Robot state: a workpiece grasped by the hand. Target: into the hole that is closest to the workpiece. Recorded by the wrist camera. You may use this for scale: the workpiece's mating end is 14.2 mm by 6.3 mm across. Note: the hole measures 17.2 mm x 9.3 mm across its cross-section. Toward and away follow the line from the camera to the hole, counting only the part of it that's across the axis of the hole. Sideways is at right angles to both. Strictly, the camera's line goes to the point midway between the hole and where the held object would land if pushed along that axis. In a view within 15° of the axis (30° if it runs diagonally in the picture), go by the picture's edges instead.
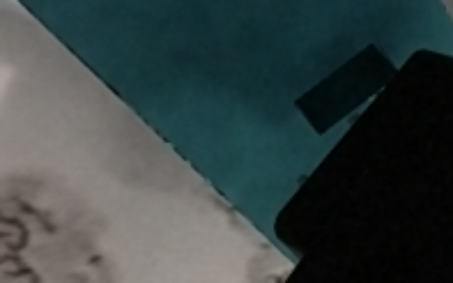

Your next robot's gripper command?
Swing the workpiece's rear end 18° to the left and 8° further from the camera, pivoting on its leading end. Shift the workpiece 8.8 mm to the right and 1.6 mm nearer to the camera. Then slide it straight in.
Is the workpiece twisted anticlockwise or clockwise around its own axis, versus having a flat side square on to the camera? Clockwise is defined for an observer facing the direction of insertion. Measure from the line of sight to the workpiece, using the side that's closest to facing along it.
clockwise
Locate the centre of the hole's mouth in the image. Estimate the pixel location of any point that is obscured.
[347, 88]
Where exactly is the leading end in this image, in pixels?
[329, 153]
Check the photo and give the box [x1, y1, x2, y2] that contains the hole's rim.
[292, 39, 400, 135]
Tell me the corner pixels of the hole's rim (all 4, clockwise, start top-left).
[292, 102], [377, 39], [400, 74], [319, 135]
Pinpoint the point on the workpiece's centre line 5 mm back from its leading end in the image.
[348, 162]
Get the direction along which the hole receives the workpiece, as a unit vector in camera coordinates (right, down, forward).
[-0.49, -0.52, 0.70]
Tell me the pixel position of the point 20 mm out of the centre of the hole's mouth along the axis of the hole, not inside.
[402, 155]
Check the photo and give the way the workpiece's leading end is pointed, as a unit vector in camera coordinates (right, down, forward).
[-0.67, -0.22, 0.71]
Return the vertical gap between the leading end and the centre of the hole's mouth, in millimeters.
8.3 mm
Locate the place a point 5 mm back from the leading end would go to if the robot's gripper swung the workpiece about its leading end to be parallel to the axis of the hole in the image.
[342, 171]
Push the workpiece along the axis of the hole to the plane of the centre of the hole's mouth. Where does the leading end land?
[309, 125]
